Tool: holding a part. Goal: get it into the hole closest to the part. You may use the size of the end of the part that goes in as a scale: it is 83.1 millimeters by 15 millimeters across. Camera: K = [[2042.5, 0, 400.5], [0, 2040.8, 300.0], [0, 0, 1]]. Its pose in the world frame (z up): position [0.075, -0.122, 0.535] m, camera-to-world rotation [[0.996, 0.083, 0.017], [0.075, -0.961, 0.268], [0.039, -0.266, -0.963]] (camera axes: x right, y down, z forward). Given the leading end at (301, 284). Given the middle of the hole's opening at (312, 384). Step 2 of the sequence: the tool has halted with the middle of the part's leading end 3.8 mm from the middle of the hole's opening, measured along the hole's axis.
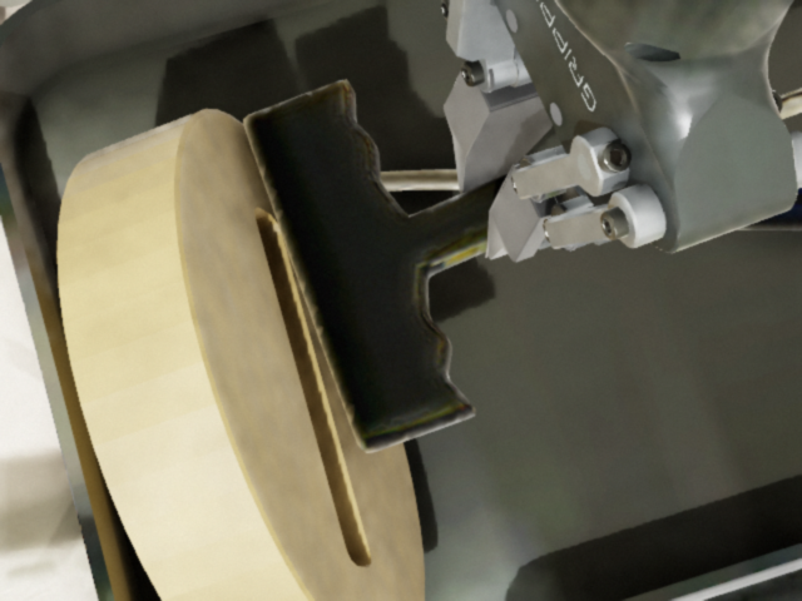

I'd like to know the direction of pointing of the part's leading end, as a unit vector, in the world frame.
[-0.89, -0.40, -0.20]
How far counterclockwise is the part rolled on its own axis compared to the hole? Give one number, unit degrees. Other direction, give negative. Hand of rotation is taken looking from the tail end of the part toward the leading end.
1
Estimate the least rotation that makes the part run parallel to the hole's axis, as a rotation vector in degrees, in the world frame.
[4, -7, -4]
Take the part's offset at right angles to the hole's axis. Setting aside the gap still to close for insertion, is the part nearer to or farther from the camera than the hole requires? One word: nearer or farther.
farther
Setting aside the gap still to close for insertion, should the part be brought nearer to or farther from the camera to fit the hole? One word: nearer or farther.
nearer
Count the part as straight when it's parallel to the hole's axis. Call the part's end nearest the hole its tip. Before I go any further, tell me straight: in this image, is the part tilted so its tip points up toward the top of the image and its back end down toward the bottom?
No
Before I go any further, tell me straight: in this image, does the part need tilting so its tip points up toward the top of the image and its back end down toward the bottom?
Yes
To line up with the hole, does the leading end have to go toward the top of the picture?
no
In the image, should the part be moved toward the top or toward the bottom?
Bottom
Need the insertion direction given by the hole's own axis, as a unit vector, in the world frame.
[-0.88, -0.32, -0.34]
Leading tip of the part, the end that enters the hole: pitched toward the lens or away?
Toward the lens
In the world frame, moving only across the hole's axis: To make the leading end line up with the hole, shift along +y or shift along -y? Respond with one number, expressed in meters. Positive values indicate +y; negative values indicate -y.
-0.021
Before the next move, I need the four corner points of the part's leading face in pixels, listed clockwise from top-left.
(237, 115), (250, 131), (366, 456), (356, 449)
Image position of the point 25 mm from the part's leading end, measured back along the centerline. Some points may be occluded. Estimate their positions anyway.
(403, 244)
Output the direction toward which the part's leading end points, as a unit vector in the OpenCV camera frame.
[-0.93, 0.36, 0.07]
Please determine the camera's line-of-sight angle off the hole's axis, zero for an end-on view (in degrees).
74
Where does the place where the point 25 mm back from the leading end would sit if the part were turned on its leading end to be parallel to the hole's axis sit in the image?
(402, 248)
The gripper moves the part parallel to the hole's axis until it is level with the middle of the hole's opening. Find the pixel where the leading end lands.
(286, 290)
